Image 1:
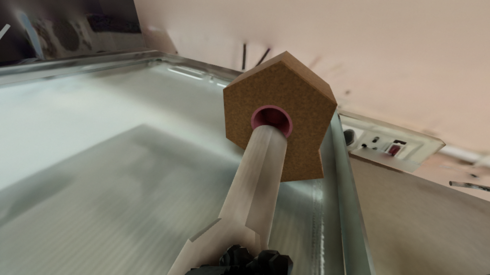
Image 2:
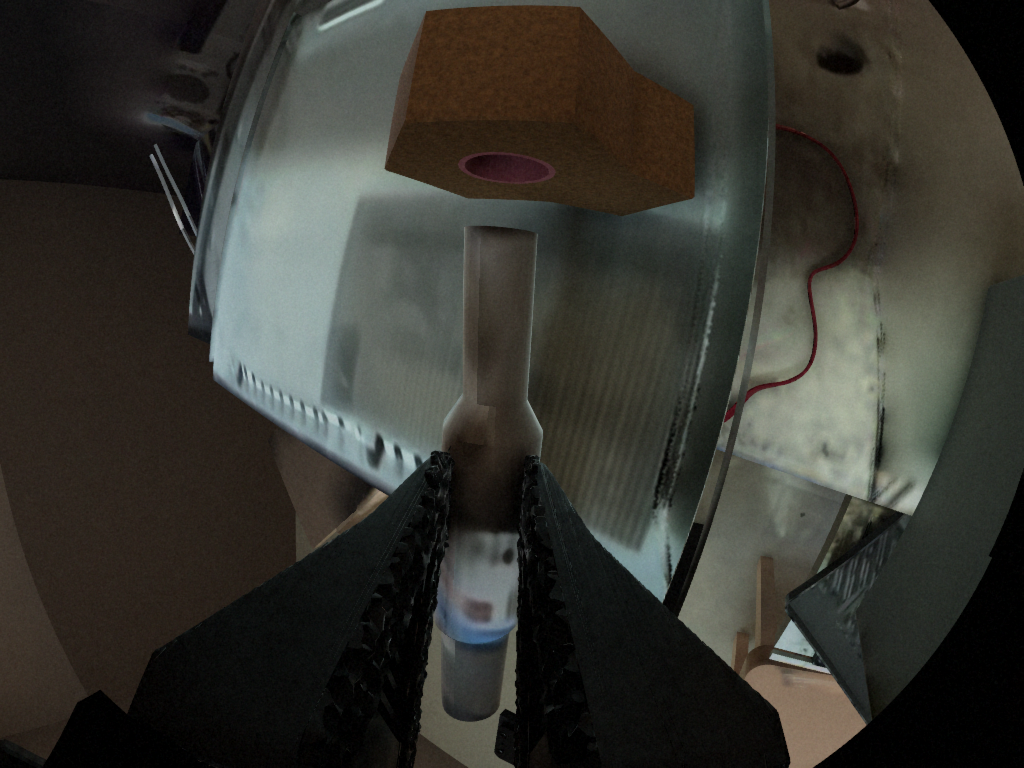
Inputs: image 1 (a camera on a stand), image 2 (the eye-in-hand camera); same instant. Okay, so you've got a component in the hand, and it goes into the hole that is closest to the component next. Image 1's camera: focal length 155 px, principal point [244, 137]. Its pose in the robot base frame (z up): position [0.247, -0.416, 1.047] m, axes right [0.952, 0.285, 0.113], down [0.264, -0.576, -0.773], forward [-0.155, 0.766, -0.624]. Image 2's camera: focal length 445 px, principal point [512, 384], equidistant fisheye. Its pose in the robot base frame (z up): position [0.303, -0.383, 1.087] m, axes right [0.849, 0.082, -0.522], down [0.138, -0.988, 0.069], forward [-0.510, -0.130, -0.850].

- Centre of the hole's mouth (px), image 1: [271, 124]
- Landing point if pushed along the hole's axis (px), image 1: [274, 122]
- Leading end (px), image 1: [269, 139]
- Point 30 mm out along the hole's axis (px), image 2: [496, 292]
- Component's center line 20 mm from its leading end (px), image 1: [256, 174]
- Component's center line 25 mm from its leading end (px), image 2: [492, 336]

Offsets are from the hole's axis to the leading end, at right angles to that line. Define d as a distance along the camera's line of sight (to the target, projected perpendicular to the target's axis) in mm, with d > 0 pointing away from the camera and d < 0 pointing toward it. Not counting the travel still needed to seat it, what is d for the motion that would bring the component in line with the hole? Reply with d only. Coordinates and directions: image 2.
2.0

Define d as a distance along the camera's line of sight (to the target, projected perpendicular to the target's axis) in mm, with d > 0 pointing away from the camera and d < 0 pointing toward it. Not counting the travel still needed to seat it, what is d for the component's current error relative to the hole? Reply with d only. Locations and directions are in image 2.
-2.0
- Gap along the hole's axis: 15.5 mm

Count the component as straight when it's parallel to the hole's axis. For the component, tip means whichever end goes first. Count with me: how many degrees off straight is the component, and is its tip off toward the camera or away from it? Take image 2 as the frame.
5 degrees, toward the camera.
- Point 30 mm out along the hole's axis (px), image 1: [259, 164]
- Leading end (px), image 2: [501, 228]
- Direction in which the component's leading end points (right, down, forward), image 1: [0.34, -0.62, 0.71]

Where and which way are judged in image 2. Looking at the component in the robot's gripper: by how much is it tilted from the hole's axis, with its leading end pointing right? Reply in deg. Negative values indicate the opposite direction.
0
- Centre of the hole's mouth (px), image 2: [506, 169]
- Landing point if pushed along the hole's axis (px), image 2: [507, 166]

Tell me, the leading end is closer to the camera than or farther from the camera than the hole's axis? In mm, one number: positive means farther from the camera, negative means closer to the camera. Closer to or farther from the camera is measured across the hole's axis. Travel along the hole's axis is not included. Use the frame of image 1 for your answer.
-1.7

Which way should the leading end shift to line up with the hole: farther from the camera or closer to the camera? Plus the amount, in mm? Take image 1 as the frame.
1.7 mm farther
